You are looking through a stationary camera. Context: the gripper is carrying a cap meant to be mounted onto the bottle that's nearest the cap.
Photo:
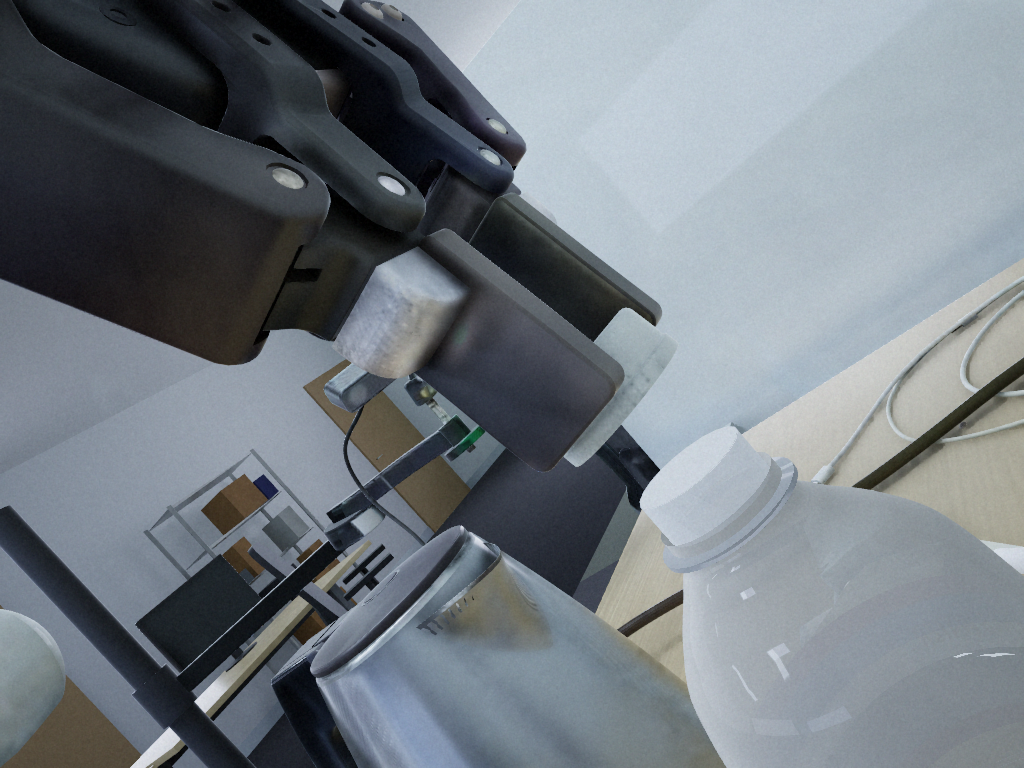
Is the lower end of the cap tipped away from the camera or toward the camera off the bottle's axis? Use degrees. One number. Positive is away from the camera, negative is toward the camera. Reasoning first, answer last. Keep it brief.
Lower end at x=627, y=405
10 mm back along its center line: x=582, y=369
If it were straight, that would be at x=589, y=362
The difference has a component of 0.4 px away from the camera
At about 0.54 px/mm, that's 0.4 / 0.54 = 0.7 mm
Its upper end leans asin(0.7 / 10) = 4° that way, so its lower end points toward the camera
=> -4

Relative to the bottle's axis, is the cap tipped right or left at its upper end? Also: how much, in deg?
Left, 10 degrees

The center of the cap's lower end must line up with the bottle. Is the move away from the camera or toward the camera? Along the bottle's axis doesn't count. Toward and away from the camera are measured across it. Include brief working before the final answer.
Lower end at x=627, y=405, bottle at x=686, y=466
Gap along the axis ≈ 16.0 mm
Pushed straight on, it lands at x=686, y=472
Its miss has a component of 4.4 px toward the camera
Scale that way ≈ 1.55 px/mm
Offset = 4.4 / 1.55 = 2.8 mm
=> Away
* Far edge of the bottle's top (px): x=676, y=454
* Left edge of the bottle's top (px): x=639, y=506
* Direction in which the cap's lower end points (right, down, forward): [0.77, 0.63, -0.04]
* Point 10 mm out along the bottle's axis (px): x=650, y=425
